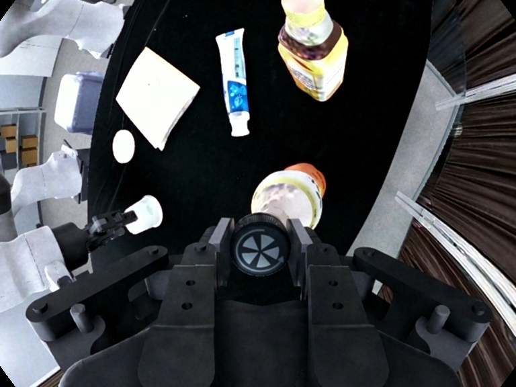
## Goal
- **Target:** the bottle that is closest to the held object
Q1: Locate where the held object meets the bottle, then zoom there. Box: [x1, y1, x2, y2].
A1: [200, 170, 310, 280]
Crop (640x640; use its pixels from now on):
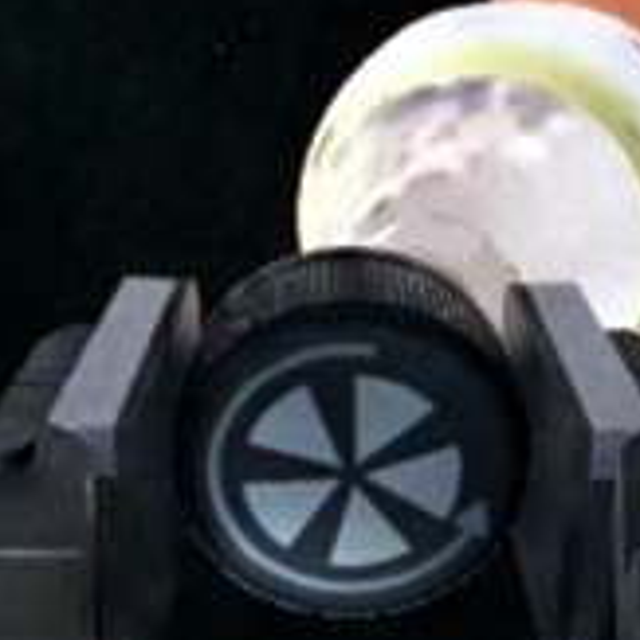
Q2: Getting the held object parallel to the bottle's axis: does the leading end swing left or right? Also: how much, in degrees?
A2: 18.9 degrees right
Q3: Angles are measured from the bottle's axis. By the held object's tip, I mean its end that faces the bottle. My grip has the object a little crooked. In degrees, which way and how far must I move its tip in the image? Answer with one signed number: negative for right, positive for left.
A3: -18.9°
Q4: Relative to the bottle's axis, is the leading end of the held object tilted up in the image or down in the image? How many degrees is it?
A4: 0.0 degrees
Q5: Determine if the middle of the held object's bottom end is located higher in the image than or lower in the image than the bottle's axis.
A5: higher
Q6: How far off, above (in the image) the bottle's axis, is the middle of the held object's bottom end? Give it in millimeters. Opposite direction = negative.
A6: 5
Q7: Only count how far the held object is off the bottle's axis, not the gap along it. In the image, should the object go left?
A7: Yes
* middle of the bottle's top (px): (403, 340)
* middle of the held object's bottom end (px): (349, 398)
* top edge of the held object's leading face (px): (349, 244)
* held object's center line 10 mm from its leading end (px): (350, 443)
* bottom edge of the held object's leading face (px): (348, 536)
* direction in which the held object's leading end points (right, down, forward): [0.00, -0.21, 0.98]
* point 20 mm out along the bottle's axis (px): (351, 406)
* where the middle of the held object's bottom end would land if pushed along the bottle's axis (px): (425, 303)
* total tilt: 18.9 degrees
